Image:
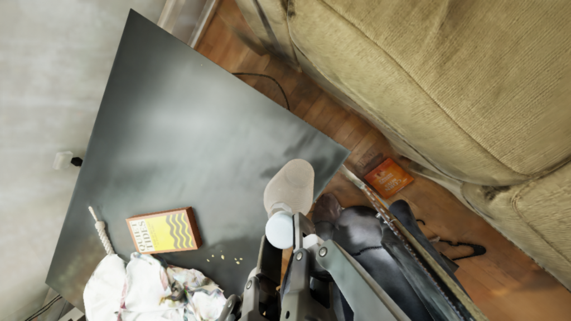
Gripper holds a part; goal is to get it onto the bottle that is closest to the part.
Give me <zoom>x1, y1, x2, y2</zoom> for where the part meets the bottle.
<zoom>240, 180, 340, 280</zoom>
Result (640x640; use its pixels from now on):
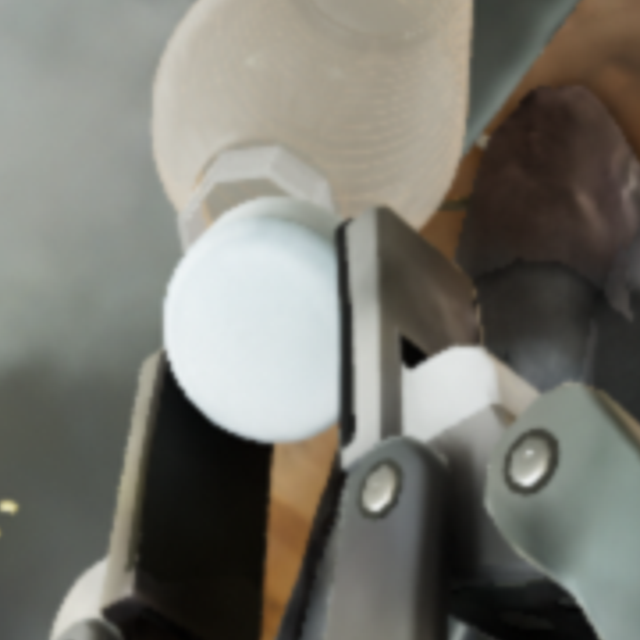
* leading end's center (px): (285,300)
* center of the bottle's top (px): (252,241)
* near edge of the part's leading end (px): (323,204)
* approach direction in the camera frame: [0.18, -0.17, 0.97]
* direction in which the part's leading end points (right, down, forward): [0.18, 0.04, 0.98]
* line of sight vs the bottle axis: 30°
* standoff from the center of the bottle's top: 11 mm
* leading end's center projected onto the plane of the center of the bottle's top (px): (298,262)
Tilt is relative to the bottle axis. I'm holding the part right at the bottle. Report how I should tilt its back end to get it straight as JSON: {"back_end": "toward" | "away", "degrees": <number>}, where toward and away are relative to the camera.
{"back_end": "away", "degrees": 11}
